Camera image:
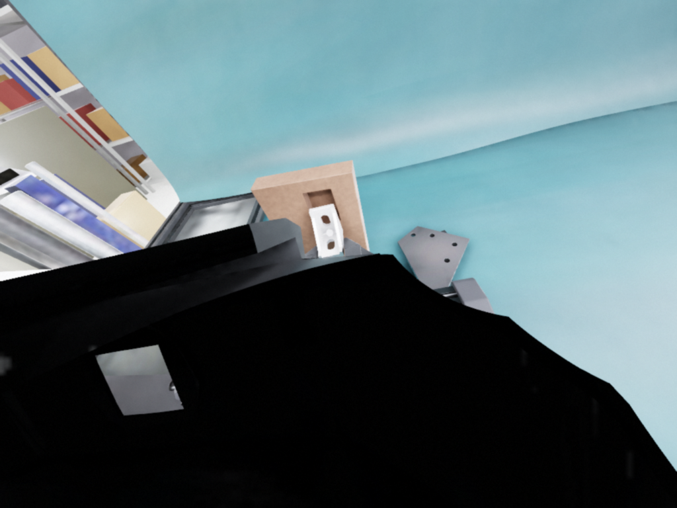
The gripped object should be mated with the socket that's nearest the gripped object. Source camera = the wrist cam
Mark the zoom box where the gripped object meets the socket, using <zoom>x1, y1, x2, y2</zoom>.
<zoom>270, 170, 380, 280</zoom>
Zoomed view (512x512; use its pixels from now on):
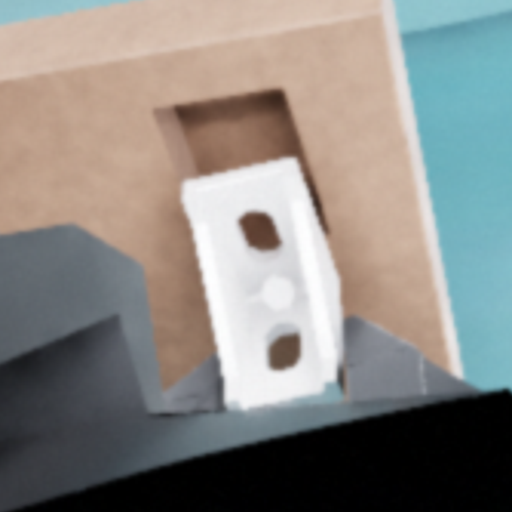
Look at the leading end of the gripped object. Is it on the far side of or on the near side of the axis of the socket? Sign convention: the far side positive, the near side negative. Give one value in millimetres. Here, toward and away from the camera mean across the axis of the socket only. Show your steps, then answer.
Leading end at (263, 234), socket at (243, 175)
Gap along the axis ≈ 6.6 mm
Pushed straight in, it lands at (266, 208)
Its miss has a component of 28.6 px to the far side
Scale that way ≈ 4.57 px/mm
Offset = 28.6 / 4.57 = 6.3 mm
Answer: 6.3
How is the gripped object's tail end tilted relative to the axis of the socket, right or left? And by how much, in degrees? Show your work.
Leading end at (263, 234)
20 mm back along its center line: (263, 317)
If it were straight, that would be at (251, 322)
The difference has a component of 10.9 px right
At about 6.43 px/mm, that's 10.9 / 6.43 = 1.7 mm
Its tail end leans asin(1.7 / 20) = 5° that way, so its leading end points left
Answer: 5° right
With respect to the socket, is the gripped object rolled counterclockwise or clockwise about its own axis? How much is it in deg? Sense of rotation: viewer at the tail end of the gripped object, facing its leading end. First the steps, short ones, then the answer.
Across its leading end, its midline runs from (207, 247) to (320, 221)
Matched to the socket, that would run from (206, 246) to (320, 222)
So it's rolled about 2° counterclockwise
Answer: 2° counterclockwise
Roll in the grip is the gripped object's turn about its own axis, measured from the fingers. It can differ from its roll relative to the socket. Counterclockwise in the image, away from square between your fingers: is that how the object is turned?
No
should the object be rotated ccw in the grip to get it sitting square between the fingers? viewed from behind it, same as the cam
yes
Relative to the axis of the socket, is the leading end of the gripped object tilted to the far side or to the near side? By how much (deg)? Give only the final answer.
4° to the far side
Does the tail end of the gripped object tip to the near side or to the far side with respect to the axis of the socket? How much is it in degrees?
4° to the near side
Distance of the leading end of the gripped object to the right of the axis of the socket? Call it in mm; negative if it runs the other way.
4.7
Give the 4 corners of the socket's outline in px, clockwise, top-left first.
(147, 109), (287, 86), (330, 235), (206, 251)
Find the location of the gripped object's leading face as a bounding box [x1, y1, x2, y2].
[179, 154, 339, 305]
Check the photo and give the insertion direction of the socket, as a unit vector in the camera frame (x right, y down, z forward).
[0.06, -0.77, 0.63]
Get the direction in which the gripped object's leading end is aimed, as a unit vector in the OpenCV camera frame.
[-0.04, -0.74, 0.67]
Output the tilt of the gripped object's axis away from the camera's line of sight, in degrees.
39
